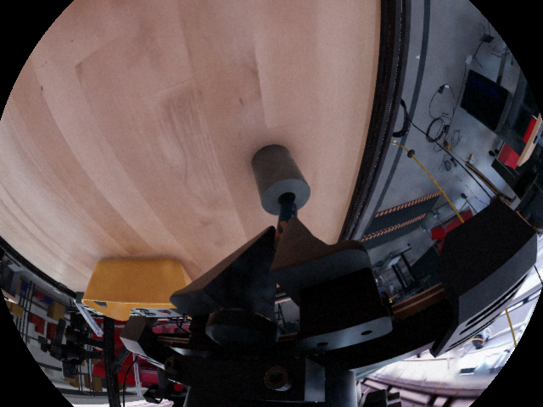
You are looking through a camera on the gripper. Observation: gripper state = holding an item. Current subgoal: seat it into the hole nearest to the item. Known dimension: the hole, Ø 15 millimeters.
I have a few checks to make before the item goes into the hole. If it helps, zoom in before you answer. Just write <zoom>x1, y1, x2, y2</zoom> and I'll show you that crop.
<zoom>250, 170, 350, 270</zoom>
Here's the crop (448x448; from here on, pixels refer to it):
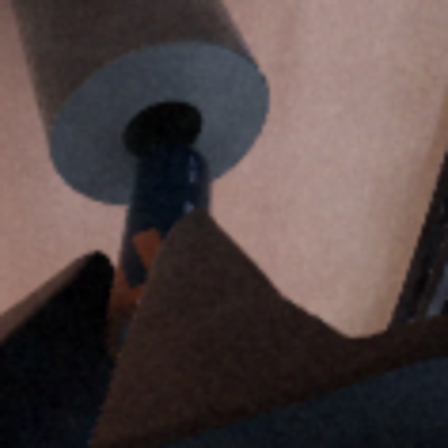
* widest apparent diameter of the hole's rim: 84 px
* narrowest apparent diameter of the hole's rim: 55 px

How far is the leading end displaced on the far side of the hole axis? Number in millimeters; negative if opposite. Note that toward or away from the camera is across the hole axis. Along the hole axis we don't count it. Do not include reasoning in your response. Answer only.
+7.9

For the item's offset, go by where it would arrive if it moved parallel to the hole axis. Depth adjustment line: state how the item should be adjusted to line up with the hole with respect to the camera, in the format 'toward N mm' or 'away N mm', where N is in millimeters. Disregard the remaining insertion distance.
toward 7.9 mm
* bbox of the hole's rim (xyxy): [122, 100, 202, 160]

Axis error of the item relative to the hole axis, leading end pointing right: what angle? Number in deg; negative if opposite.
+12
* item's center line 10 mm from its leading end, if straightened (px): (188, 218)
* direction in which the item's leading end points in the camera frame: [0.13, -0.43, 0.89]
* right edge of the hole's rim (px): (201, 116)
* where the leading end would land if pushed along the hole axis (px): (166, 160)

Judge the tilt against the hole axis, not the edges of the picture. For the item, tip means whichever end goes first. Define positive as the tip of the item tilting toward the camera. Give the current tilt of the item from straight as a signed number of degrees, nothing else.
-27

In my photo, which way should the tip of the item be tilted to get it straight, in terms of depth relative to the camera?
Toward the camera
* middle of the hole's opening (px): (163, 131)
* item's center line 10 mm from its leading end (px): (170, 203)
